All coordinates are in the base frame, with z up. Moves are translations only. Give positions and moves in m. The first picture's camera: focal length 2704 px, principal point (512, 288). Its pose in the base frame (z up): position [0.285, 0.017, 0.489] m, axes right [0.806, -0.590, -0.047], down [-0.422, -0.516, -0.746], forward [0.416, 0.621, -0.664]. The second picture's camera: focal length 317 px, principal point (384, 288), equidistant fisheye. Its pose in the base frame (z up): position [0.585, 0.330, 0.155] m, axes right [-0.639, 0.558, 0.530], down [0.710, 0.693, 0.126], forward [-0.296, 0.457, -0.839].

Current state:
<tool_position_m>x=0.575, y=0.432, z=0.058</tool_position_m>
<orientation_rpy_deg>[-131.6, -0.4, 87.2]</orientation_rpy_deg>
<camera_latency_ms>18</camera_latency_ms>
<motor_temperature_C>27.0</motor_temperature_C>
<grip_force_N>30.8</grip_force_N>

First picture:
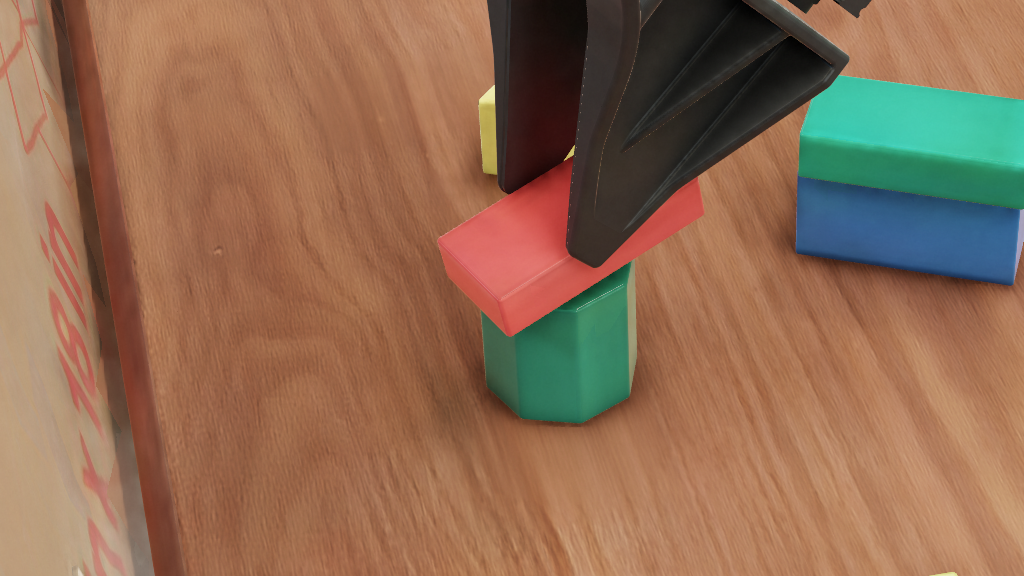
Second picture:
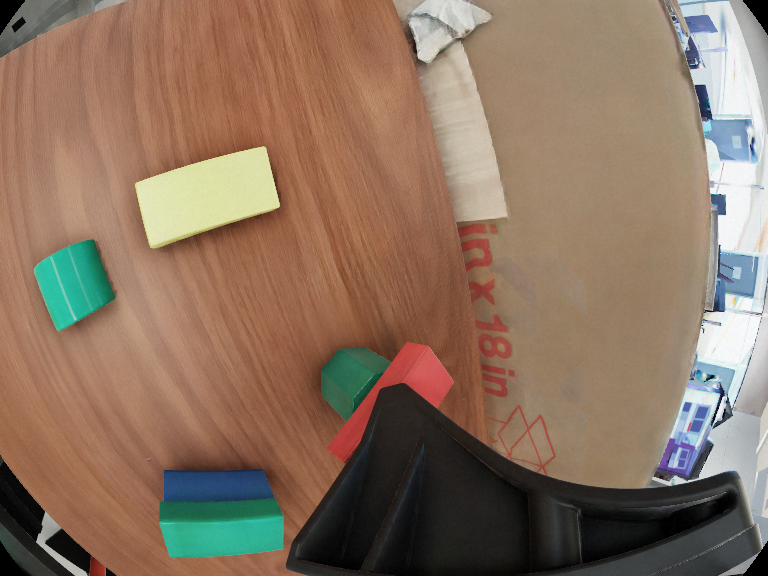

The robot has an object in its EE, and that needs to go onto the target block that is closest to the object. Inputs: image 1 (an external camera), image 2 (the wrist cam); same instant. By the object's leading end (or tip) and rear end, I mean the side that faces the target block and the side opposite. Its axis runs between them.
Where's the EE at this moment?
x=0.575, y=0.432, z=0.058
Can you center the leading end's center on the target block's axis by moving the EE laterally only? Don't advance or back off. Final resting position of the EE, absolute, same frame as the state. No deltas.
x=0.573, y=0.438, z=0.058
